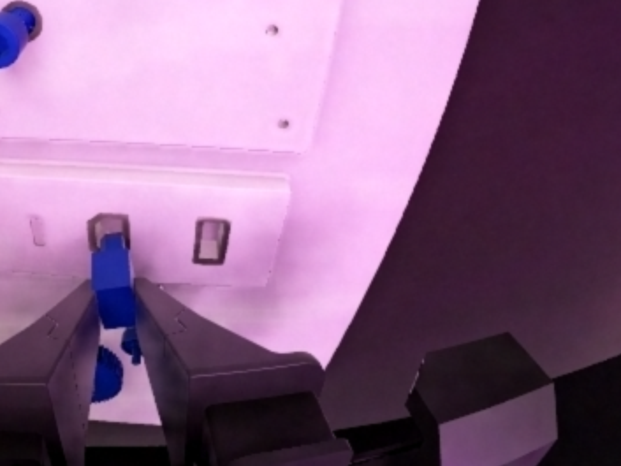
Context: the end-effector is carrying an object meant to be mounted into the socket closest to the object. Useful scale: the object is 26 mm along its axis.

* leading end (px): (114, 250)
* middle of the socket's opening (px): (108, 237)
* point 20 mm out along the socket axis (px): (101, 279)
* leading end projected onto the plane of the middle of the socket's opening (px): (116, 237)
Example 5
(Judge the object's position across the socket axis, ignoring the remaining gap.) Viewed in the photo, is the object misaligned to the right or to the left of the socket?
Right
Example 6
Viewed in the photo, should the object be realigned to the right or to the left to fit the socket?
Left
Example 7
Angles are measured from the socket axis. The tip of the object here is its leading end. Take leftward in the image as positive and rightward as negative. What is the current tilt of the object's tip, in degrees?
8.2°
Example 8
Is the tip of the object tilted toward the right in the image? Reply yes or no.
no
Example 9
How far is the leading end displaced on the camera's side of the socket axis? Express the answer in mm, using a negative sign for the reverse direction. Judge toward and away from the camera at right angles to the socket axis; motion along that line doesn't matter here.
+0.7
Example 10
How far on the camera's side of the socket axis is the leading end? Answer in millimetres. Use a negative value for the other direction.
+0.7
